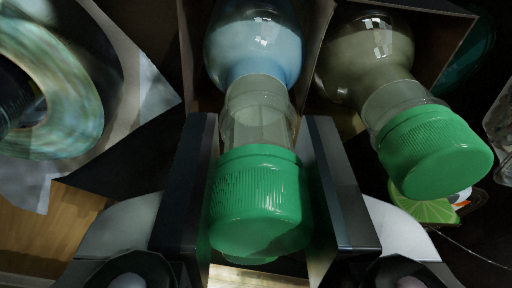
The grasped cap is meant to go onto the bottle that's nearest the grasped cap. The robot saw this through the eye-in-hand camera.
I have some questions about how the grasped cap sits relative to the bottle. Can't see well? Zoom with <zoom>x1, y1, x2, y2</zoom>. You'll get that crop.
<zoom>170, 100, 340, 270</zoom>
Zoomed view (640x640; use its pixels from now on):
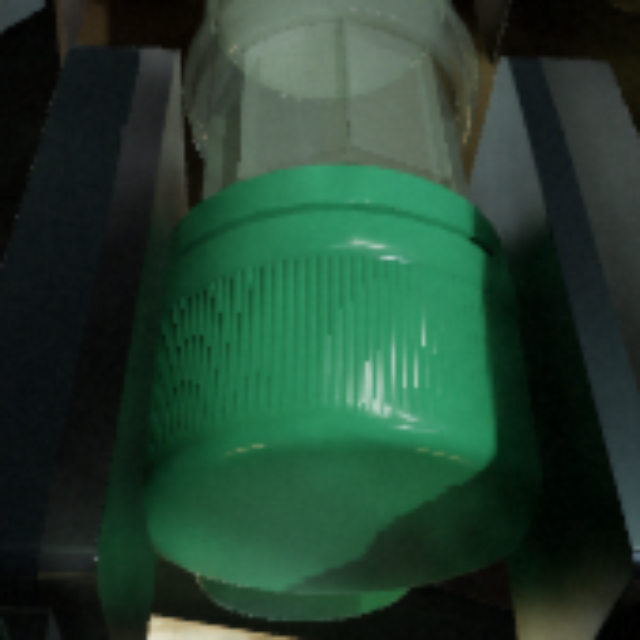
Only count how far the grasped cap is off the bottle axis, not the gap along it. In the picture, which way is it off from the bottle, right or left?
left
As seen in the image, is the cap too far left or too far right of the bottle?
Too far left
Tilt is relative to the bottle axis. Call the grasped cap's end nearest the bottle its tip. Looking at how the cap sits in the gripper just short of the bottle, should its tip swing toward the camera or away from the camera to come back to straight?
Its tip should swing 4° away from the camera.
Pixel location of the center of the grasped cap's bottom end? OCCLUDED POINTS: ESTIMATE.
[332, 277]
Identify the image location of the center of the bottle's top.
[339, 248]
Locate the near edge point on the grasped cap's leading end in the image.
[325, 161]
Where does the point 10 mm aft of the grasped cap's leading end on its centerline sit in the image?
[335, 402]
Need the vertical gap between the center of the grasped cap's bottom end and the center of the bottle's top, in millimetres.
3
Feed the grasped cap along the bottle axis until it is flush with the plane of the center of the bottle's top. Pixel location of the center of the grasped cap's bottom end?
[331, 251]
